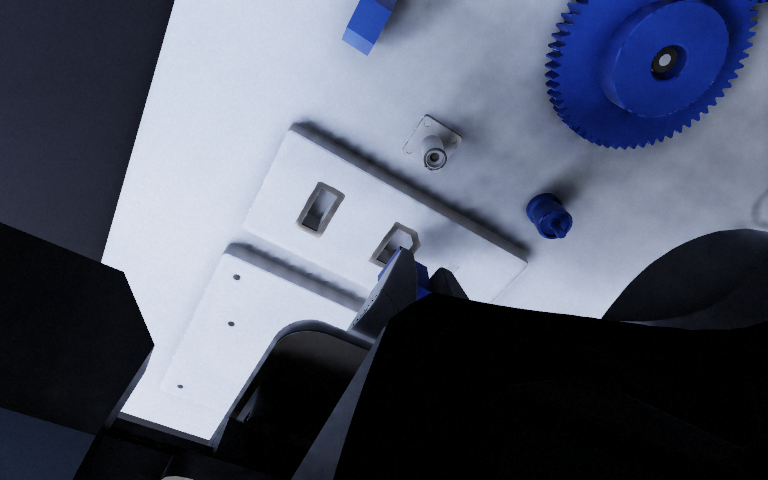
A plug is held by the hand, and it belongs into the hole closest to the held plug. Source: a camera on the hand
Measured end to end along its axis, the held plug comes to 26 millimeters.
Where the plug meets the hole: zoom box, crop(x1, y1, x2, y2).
crop(350, 220, 450, 320)
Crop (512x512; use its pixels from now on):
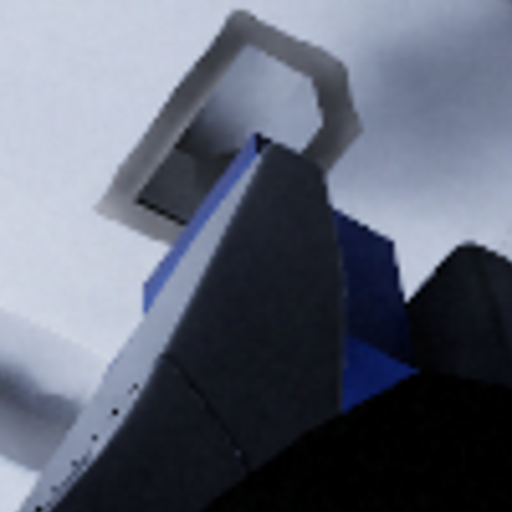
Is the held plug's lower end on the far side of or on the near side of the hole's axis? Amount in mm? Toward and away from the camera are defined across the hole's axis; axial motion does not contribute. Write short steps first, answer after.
Leading end at [240, 232], hole at [238, 150]
Gap along the axis ≈ 14.8 mm
Pushed straight in, it lands at [238, 130]
Its miss has a component of 19.9 px to the near side
Scale that way ≈ 9.9 px/mm
Offset = 19.9 / 9.9 = 2.0 mm
Answer: Near side, 2.0 mm
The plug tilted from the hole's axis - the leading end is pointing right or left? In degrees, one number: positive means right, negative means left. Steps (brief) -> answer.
Leading end at [240, 232]
10 mm back along its center line: [246, 305]
If it were straight, that would be at [241, 311]
The difference has a component of 4.2 px right
At about 13.48 px/mm, that's 4.2 / 13.48 = 0.3 mm
Its tail end leans asin(0.3 / 10) = 2° that way, so its leading end points left
Answer: -2
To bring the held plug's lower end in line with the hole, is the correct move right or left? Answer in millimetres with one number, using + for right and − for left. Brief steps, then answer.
Leading end at [240, 232], hole at [238, 150]
Gap along the axis ≈ 14.8 mm
Pushed straight in, it lands at [238, 130]
Its miss has a component of 0.1 px left
Scale that way ≈ 11.83 px/mm
Offset = 0.1 / 11.83 = 0.0 mm
Answer: 0.0
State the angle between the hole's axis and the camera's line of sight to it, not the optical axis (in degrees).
33°
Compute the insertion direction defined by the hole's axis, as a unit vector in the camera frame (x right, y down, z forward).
[0.01, -0.53, 0.85]
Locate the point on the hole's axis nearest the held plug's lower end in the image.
[240, 253]
